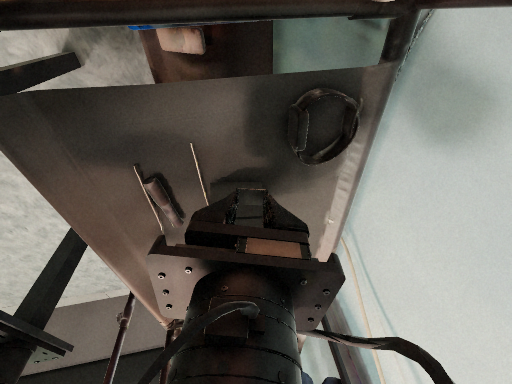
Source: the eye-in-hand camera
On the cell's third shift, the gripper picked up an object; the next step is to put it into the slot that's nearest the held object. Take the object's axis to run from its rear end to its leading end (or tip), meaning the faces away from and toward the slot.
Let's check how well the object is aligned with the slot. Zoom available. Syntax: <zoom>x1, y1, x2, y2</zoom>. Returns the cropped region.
<zoom>200, 170, 300, 270</zoom>
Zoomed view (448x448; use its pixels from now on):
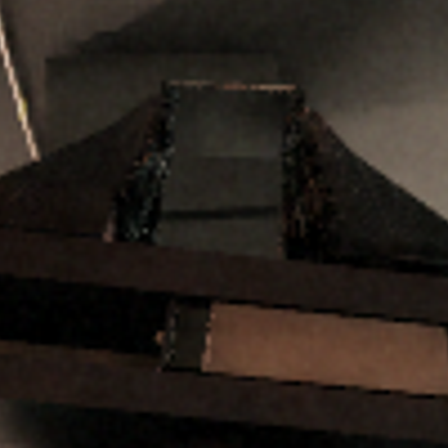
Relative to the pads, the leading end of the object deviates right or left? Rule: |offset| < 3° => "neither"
neither
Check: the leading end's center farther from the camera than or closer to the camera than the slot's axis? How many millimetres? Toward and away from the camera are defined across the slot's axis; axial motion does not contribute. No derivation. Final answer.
closer, 0.4 mm
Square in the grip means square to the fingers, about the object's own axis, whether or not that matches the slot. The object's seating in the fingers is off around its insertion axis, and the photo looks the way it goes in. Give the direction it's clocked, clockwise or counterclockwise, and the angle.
counterclockwise, 7°
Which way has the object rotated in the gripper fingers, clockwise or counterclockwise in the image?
Counterclockwise
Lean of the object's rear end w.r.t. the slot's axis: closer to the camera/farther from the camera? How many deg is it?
0°
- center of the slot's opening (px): [221, 214]
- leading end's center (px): [227, 155]
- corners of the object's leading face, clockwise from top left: [160, 151], [292, 155], [293, 159], [160, 156]
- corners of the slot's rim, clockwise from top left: [152, 211], [286, 205], [289, 216], [153, 222]
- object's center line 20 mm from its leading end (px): [236, 84]
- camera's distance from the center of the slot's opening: 22.4 cm
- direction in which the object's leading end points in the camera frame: [-0.11, 0.78, 0.62]
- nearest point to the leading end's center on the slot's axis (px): [228, 154]
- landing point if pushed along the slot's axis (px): [219, 215]
